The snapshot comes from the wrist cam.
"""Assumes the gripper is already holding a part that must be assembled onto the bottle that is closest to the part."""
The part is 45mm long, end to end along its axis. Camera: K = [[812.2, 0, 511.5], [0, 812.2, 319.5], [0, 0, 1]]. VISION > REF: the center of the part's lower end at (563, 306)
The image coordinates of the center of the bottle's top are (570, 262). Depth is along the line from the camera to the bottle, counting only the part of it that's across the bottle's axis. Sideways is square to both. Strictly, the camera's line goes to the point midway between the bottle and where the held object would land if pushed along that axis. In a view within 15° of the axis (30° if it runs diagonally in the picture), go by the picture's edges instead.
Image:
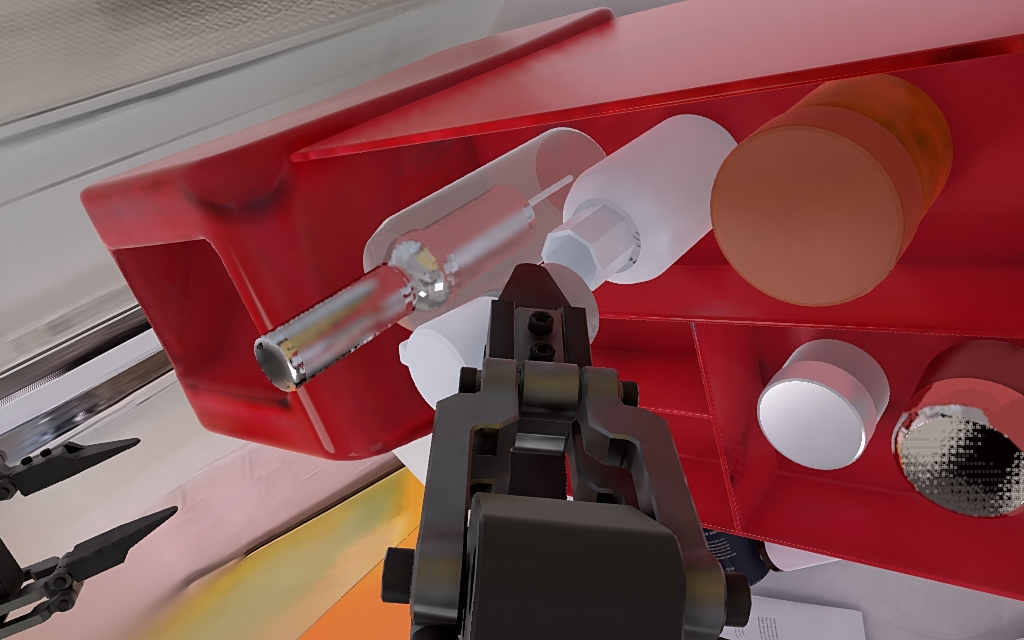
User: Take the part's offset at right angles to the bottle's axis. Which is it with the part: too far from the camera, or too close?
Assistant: Too close to the camera, 2.8 mm.
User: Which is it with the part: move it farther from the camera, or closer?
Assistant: Move it farther from the camera, 2.8 mm.
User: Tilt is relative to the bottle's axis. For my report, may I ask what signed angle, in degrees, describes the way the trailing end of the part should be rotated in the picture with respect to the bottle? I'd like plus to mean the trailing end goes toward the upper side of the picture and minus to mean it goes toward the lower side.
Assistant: -8°
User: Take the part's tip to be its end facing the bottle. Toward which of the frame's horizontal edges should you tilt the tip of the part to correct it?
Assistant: Toward the top edge
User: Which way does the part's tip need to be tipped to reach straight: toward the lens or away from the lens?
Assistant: Away from the lens, by 2°.
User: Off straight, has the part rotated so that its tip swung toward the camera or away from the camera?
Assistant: Toward the camera
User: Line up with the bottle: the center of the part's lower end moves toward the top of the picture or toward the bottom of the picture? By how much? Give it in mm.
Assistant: 8.2 mm up
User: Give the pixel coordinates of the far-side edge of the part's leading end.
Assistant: (539, 324)
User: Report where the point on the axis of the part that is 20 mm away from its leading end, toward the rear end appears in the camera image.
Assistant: (511, 334)
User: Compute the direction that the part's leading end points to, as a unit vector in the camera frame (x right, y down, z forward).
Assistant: [0.69, -0.37, 0.63]
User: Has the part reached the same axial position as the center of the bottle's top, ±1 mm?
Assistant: No
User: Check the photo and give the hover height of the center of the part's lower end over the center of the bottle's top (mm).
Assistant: 15.6
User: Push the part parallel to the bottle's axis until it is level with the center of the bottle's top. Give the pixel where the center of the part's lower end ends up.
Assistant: (594, 280)
